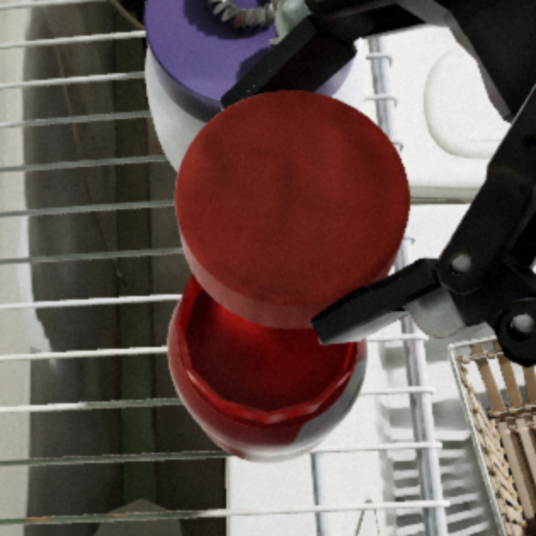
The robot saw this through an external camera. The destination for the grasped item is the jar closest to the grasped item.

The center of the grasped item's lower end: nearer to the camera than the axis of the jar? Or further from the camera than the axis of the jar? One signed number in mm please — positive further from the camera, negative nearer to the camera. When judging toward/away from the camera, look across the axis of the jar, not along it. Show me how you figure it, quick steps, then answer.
Leading end at (288, 224), jar at (267, 322)
Gap along the axis ≈ 20.2 mm
Pushed straight on, it lands at (285, 248)
Its miss has a component of 74.8 px further from the camera
Scale that way ≈ 3.03 px/mm
Offset = 74.8 / 3.03 = 24.7 mm
=> 24.7
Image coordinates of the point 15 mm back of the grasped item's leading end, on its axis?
(290, 203)
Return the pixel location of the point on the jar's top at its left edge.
(175, 314)
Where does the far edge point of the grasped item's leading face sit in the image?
(296, 127)
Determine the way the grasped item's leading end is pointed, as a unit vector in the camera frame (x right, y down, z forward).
[0.08, 0.30, 0.95]
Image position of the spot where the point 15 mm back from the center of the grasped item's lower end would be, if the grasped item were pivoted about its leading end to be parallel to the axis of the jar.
(290, 203)
